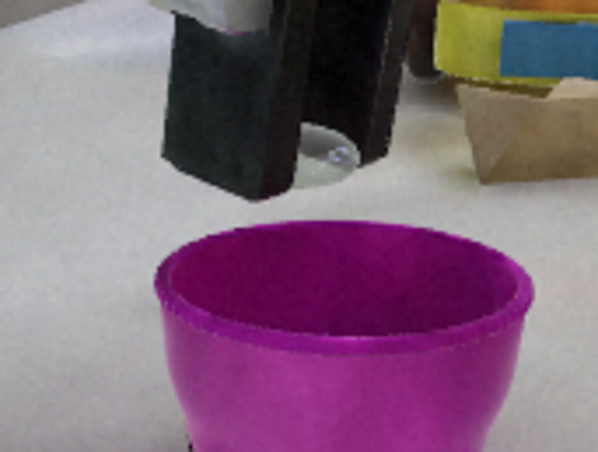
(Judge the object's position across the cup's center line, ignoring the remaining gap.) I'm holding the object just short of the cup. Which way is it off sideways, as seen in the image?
Left.

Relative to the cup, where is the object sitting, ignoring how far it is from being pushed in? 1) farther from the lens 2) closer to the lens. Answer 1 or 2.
1

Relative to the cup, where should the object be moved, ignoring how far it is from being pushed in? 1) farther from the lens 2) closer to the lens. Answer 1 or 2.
2

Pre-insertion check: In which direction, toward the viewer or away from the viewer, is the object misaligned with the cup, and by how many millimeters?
Away from the viewer, 7 mm
